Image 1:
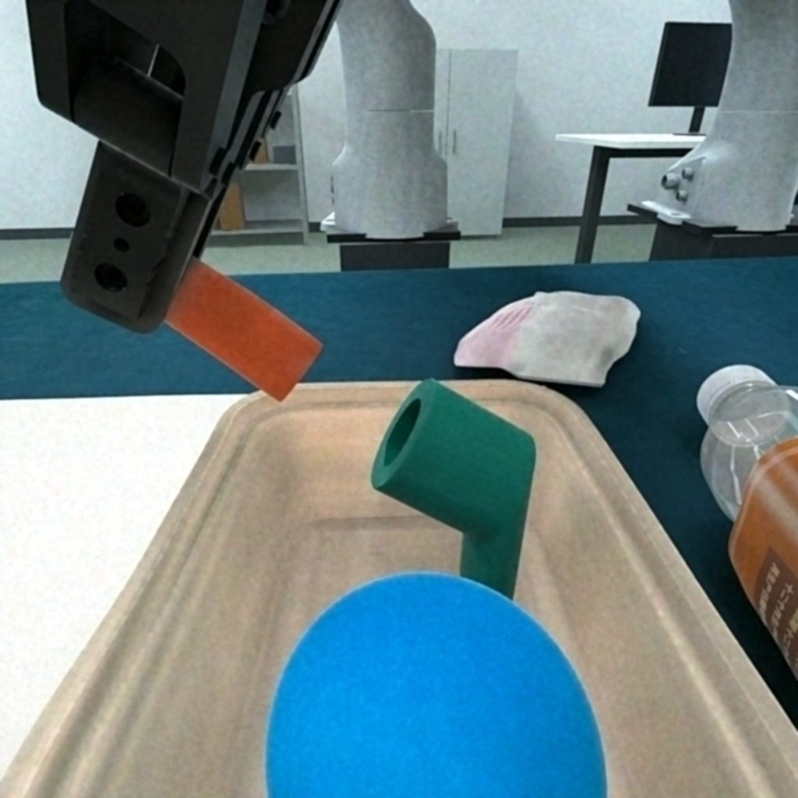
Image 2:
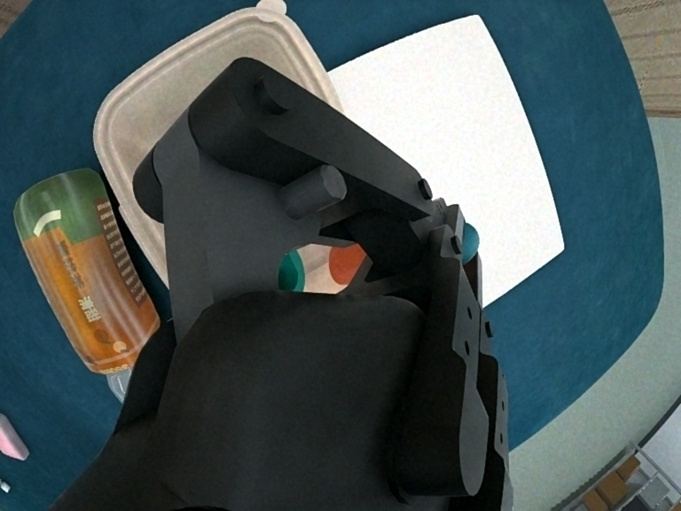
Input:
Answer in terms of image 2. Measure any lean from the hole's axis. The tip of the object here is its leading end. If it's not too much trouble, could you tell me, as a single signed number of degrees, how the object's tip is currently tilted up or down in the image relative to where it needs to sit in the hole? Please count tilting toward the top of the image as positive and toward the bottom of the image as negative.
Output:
+5°

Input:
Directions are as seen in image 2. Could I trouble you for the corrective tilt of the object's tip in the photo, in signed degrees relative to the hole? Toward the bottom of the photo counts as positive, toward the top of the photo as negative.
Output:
+5°

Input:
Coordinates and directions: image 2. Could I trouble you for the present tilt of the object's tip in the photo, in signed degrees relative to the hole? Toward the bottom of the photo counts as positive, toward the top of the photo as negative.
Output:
-5°

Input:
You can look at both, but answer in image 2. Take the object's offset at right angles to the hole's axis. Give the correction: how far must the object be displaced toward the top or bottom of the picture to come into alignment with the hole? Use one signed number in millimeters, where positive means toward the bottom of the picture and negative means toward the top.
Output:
-1.7 mm

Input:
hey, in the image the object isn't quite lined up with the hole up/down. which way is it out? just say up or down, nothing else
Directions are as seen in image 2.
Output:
down

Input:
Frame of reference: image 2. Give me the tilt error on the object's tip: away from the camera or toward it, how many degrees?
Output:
Away from the camera, 5°
